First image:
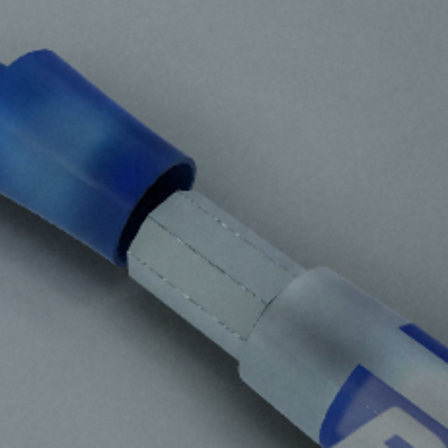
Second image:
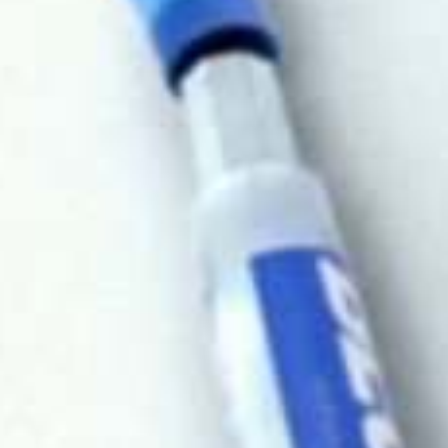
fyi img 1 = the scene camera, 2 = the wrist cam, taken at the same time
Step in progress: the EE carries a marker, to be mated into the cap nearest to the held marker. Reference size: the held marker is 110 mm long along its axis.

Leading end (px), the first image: x=163, y=233
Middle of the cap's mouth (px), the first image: x=155, y=212
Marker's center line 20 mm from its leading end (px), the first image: x=293, y=330
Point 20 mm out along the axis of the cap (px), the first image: x=291, y=307
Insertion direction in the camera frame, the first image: [-0.73, -0.52, 0.45]
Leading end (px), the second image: x=228, y=84
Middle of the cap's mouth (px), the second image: x=222, y=65
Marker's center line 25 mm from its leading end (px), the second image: x=266, y=244
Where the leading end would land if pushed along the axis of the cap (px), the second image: x=223, y=73
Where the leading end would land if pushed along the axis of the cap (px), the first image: x=149, y=223

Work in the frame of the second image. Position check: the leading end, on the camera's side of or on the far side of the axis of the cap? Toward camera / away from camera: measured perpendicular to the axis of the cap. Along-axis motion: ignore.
Far side

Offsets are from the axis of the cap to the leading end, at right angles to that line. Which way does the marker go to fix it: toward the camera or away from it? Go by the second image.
Toward the camera, 1.5 mm.

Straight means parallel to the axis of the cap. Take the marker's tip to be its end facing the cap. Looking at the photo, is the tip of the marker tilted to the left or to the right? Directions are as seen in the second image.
To the right.

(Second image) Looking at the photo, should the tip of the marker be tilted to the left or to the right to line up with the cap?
To the left.
